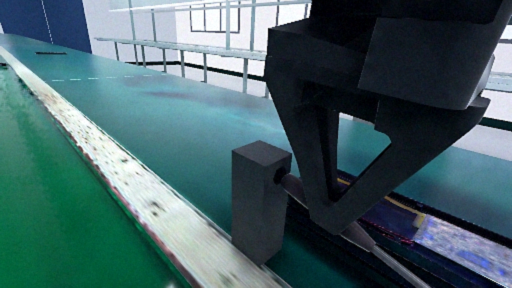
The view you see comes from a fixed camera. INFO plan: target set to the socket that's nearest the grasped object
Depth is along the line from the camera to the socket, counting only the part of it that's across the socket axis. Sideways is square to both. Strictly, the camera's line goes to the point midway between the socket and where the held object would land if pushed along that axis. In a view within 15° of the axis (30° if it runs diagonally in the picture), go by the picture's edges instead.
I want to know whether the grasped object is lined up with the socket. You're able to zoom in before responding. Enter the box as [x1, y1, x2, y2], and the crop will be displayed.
[230, 130, 330, 230]
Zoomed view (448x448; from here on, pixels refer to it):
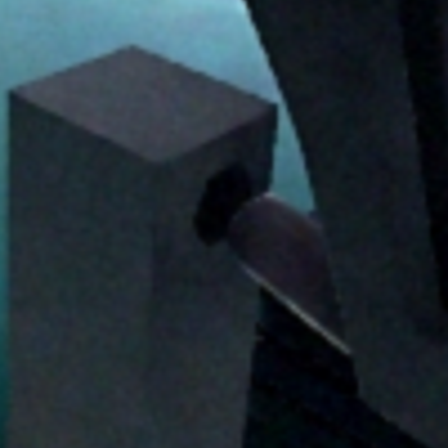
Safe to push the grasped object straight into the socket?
No. Tilt the grasped object's back end 11° up in the image and 8° closer to the camera, pivoting on its leading end. Then guide it straight in.
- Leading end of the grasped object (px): (244, 218)
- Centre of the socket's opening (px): (223, 204)
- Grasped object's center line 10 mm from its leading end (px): (305, 266)
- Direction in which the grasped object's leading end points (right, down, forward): [-0.68, -0.51, 0.52]
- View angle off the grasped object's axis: 68°
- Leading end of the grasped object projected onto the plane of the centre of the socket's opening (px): (222, 207)
